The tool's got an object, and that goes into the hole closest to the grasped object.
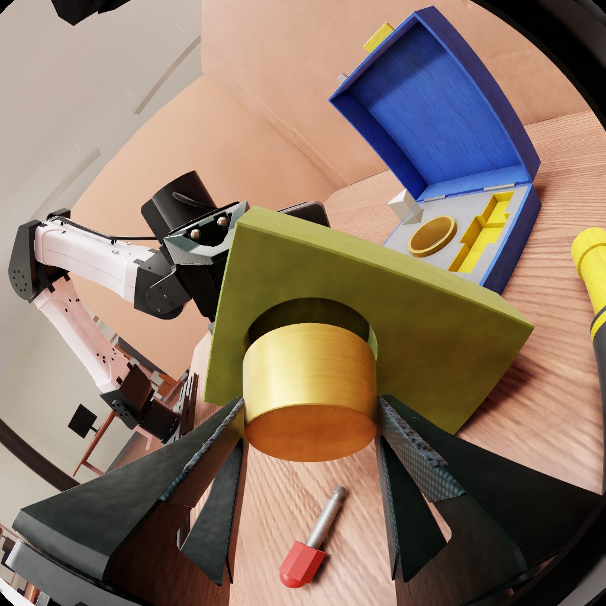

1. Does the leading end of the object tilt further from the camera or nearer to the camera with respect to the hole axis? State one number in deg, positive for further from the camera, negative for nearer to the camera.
-9

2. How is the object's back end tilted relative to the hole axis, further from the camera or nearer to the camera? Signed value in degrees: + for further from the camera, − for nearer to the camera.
9

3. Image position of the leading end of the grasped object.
(309, 372)

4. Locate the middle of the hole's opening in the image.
(310, 358)

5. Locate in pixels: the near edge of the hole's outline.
(307, 297)

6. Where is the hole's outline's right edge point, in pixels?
(377, 355)

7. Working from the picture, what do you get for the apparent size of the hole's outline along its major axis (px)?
136 px

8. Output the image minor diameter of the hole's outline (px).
107 px

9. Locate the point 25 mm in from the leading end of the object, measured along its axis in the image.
(310, 430)

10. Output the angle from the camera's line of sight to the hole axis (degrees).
38 deg

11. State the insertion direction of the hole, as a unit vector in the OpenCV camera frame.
[-0.01, -0.46, 0.89]

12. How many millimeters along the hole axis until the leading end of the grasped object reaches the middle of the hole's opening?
8.6 mm

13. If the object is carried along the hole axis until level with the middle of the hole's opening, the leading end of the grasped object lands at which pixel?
(309, 358)

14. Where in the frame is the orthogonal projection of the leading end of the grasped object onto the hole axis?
(310, 372)

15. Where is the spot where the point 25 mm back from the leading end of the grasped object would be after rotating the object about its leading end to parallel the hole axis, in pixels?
(311, 423)

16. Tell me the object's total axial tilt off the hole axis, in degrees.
9 deg
